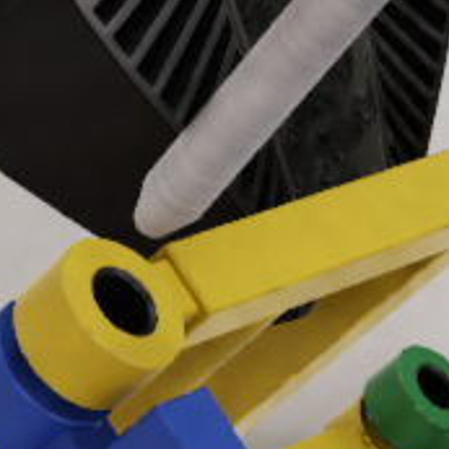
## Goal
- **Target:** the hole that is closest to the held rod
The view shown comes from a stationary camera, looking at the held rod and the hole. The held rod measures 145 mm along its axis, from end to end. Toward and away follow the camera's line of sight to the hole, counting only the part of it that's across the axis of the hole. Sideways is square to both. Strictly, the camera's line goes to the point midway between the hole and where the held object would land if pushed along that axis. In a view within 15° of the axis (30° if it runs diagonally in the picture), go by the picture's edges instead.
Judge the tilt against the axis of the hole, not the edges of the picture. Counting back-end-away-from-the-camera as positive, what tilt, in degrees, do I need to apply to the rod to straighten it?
15 degrees

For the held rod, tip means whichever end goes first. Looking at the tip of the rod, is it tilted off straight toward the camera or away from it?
Away
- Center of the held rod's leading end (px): [151, 221]
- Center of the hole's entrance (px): [125, 301]
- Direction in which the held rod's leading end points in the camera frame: [-0.42, 0.45, 0.78]
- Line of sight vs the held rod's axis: 39°
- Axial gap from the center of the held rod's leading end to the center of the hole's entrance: 7.6 mm
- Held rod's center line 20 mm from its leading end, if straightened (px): [290, 97]
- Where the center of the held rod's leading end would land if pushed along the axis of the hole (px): [101, 266]
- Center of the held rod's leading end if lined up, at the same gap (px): [175, 256]
